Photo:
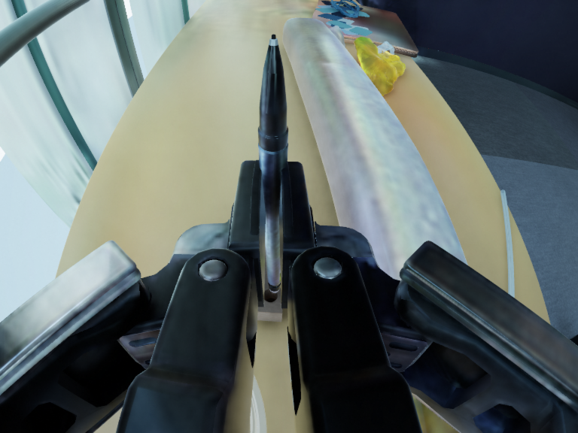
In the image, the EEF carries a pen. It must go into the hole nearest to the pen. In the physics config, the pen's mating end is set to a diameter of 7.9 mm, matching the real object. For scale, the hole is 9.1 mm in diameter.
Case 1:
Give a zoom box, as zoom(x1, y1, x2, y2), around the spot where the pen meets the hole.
zoom(220, 230, 320, 330)
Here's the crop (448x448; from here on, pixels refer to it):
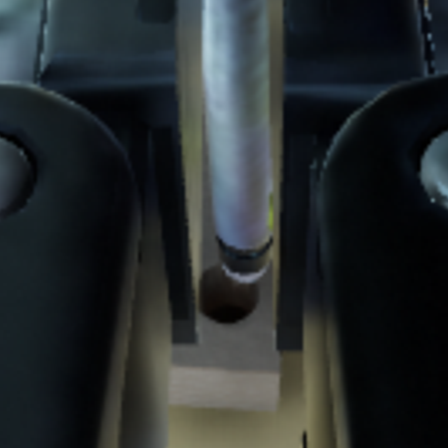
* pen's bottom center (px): [245, 261]
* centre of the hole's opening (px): [226, 293]
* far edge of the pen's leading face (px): [244, 239]
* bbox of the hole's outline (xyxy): [194, 262, 258, 324]
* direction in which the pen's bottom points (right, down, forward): [-0.04, 0.54, 0.84]
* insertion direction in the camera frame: [-0.04, 0.55, 0.83]
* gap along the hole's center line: 3.0 mm
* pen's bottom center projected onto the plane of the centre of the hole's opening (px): [245, 268]
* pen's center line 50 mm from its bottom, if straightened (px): [244, 104]

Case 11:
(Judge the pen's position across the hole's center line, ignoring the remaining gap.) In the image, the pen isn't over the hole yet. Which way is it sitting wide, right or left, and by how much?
Right, 2.8 mm

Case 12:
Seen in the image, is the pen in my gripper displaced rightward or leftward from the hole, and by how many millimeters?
Rightward, 2.8 mm

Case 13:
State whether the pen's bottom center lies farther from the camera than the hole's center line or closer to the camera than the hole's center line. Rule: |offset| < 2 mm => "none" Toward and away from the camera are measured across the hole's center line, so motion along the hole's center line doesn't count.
farther
